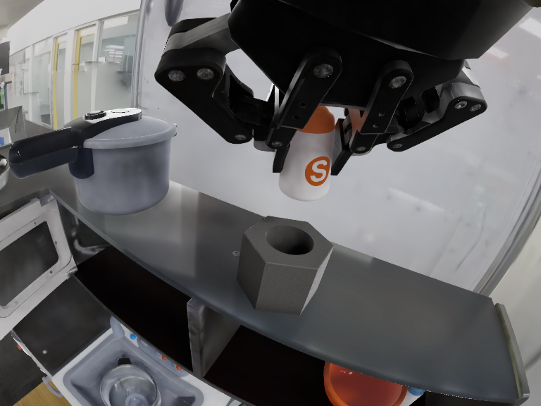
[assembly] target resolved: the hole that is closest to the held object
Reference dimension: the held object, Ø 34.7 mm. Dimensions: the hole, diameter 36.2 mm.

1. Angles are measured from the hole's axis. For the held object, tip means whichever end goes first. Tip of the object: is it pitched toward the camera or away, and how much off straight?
Away, 12°
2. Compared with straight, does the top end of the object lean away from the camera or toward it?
toward
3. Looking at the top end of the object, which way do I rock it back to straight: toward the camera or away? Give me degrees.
Away from the camera, 12°
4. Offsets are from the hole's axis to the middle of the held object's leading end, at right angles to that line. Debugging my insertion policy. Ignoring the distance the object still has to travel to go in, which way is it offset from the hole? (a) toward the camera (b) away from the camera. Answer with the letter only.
b
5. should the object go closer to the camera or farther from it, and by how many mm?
closer to the camera, 8.5 mm
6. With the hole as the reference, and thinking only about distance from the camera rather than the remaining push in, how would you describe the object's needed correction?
Closer to the camera
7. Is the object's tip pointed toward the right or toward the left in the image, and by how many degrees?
Toward the right, 6°
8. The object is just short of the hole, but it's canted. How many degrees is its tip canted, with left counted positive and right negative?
-6°
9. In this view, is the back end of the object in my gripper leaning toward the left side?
Yes
